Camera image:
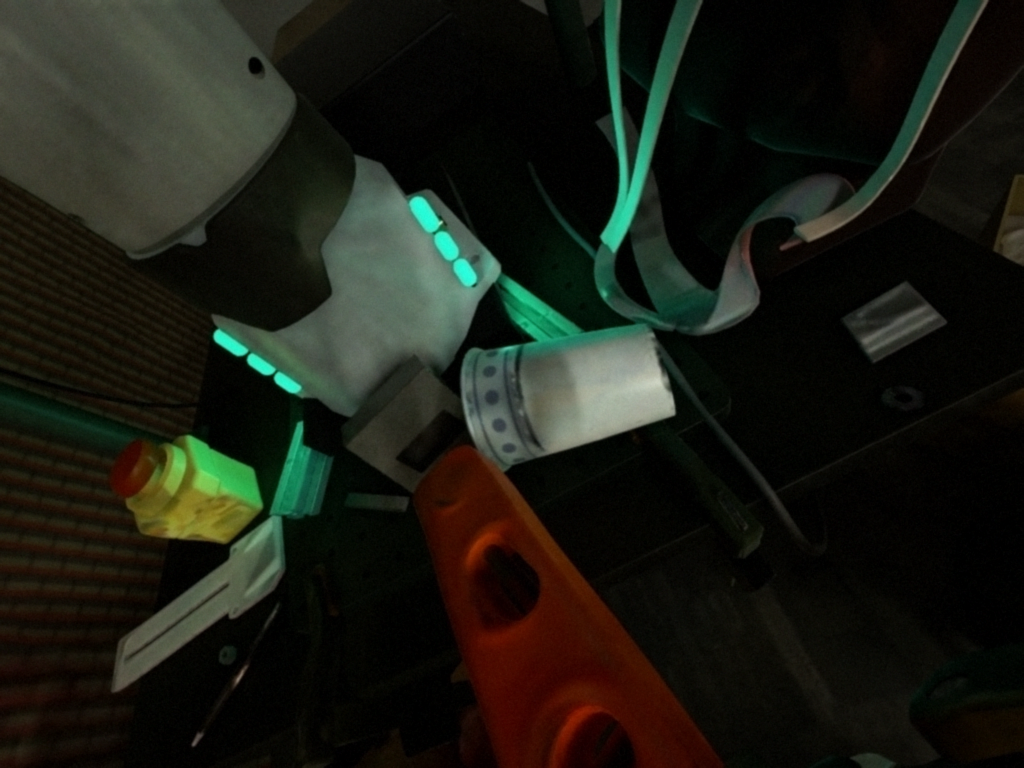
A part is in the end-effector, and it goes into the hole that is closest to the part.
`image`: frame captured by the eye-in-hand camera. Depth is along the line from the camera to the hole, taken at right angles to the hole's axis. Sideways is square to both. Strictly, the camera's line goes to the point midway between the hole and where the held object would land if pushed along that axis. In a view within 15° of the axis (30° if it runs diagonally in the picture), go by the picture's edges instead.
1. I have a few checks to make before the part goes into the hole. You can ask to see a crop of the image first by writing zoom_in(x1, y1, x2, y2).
zoom_in(230, 308, 690, 768)
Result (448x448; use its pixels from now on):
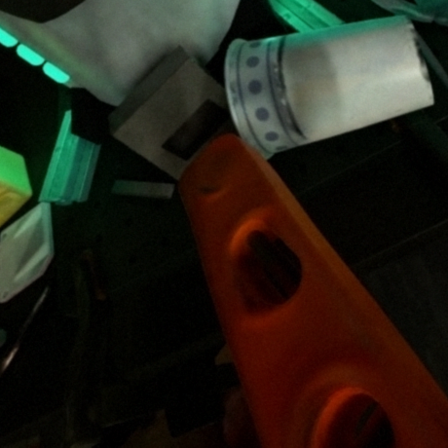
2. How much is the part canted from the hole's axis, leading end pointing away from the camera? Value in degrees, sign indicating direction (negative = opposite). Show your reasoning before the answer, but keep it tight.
If it were straight, the part would be seen about 34° from end-on
It's seen about 36° from end-on
Its rear end leans 36 - 34 = 2° away from the camera, so its leading end points towards the camera
Final answer: -2
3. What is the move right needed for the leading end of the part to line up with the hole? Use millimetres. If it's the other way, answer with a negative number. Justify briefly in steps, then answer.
Leading end at (213, 159), hole at (197, 130)
Gap along the axis ≈ 34.9 mm
Pushed straight in, it lands at (197, 129)
Its miss has a component of 0.6 px right
Scale that way ≈ 1.78 px/mm
Offset = 0.6 / 1.78 = 0.3 mm
Final answer: -0.3
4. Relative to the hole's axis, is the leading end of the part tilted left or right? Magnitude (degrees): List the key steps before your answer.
Leading end at (213, 159)
50 mm back along its center line: (248, 224)
If it were straight, that would be at (248, 221)
The difference has a component of 1.6 px left
At about 2.6 px/mm, that's 1.6 / 2.6 = 0.6 mm
Its rear end leans asin(0.6 / 50) = 1° that way, so its leading end points right
Final answer: right, 1°
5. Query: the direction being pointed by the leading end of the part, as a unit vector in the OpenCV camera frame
[-0.40, -0.34, 0.85]
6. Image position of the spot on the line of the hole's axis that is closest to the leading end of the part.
(213, 160)
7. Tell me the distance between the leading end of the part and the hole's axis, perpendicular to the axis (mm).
0.6 mm
